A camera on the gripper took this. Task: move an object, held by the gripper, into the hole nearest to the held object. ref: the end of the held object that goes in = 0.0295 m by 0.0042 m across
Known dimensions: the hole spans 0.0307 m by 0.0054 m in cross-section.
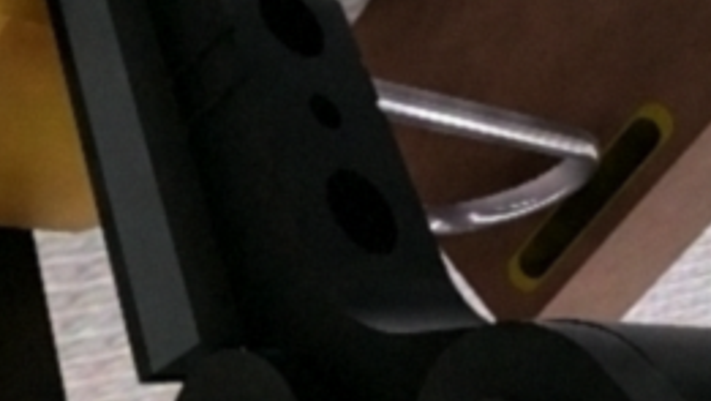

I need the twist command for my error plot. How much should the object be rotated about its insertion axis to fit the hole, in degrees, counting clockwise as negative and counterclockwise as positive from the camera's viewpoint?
23.2°
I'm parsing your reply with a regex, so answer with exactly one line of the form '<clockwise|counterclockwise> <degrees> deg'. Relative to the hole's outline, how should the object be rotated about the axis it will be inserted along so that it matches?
counterclockwise 23.2 deg
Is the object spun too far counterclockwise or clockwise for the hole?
Clockwise
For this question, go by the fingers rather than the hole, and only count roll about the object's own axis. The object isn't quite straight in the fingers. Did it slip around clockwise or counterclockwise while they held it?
It slipped around clockwise, 4.8 degrees.
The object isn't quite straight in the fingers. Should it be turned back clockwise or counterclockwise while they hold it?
It should be turned back counterclockwise, 4.8 degrees.
